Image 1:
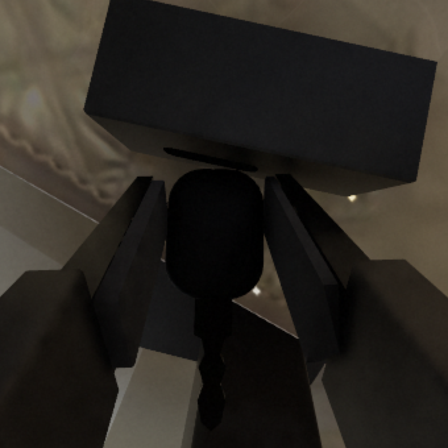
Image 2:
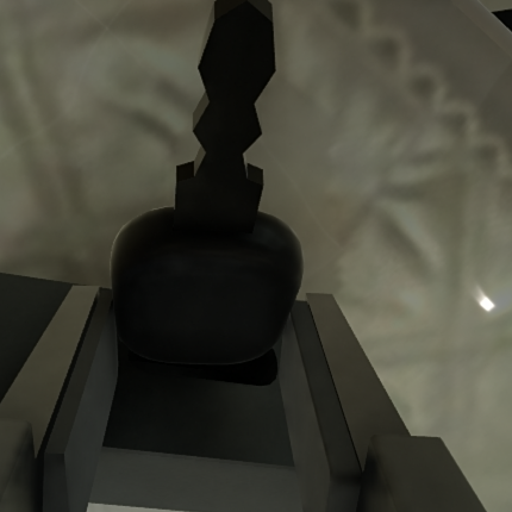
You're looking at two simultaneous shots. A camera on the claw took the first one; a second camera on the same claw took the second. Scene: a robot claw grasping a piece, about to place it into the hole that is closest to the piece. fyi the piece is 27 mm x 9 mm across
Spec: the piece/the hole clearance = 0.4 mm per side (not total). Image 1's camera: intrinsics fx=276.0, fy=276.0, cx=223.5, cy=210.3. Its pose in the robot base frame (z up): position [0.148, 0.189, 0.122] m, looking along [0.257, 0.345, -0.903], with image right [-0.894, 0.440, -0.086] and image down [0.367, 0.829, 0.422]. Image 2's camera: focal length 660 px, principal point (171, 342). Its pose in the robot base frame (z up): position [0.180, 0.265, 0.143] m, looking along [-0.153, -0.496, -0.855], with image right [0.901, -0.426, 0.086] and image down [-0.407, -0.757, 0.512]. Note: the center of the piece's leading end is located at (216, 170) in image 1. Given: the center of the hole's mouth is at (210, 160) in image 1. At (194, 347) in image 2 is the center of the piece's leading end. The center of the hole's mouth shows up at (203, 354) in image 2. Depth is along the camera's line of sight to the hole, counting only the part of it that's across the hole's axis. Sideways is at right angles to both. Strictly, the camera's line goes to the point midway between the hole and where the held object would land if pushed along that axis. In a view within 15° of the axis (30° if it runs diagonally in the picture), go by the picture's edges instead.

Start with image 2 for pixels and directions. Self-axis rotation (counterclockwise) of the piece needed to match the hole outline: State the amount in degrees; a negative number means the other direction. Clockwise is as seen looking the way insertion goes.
-1
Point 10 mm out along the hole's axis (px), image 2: (219, 325)

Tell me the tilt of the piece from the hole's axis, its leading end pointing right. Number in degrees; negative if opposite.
8

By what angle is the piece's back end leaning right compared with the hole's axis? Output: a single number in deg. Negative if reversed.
-8
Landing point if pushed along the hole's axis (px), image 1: (218, 161)
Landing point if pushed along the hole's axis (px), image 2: (191, 354)
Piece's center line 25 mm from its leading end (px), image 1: (214, 257)

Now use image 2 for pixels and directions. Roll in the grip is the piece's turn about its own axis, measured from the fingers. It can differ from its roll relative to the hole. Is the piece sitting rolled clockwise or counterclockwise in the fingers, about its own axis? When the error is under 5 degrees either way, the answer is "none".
none

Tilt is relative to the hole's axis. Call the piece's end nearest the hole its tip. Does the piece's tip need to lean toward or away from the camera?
It needs to lean toward the camera.
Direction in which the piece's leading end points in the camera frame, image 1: [0.02, -0.99, 0.14]
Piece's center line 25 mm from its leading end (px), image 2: (206, 270)

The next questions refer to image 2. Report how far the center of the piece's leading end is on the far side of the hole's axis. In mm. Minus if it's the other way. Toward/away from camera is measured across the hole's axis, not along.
-1.1
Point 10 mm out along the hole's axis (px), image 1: (203, 193)

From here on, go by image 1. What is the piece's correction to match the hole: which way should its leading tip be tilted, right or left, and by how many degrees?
Right, 10 degrees

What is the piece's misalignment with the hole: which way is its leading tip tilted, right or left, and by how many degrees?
Left, 10 degrees
